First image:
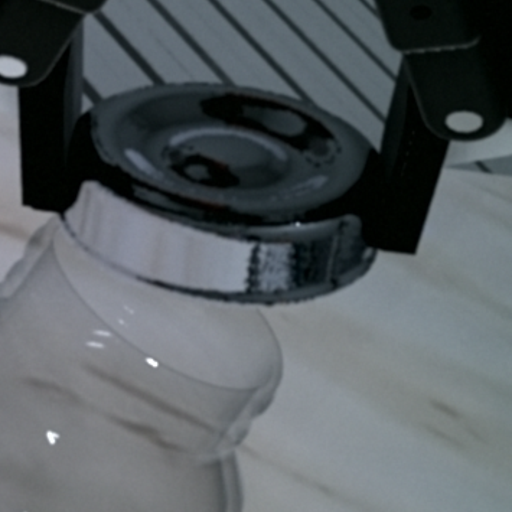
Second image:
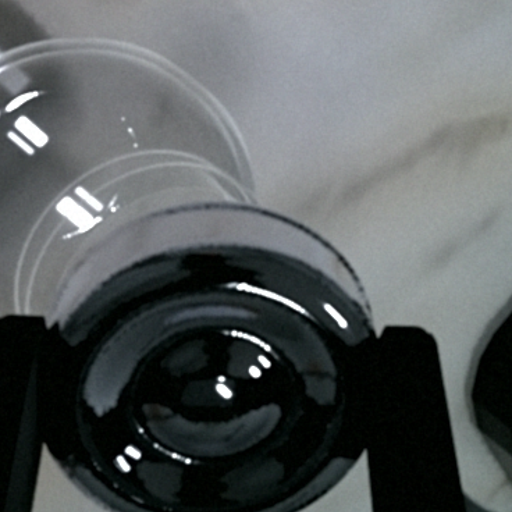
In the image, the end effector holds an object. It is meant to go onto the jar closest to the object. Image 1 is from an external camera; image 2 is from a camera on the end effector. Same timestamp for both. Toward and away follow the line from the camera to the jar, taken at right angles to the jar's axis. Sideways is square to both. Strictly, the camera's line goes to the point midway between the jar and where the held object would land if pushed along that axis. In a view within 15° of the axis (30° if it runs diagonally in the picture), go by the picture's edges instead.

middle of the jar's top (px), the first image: (167, 297)
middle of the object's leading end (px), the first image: (217, 225)
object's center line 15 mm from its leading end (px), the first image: (229, 142)
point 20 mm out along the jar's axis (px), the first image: (232, 206)
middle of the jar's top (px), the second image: (173, 303)
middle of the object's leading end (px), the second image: (212, 347)
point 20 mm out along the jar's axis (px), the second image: (225, 360)
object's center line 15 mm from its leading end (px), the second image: (213, 409)
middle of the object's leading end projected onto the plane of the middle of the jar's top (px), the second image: (172, 303)
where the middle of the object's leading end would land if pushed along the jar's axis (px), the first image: (166, 297)
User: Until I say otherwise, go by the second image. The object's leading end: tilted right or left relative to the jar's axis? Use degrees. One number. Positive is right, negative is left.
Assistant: 21.8
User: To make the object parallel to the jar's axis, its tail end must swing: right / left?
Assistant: right
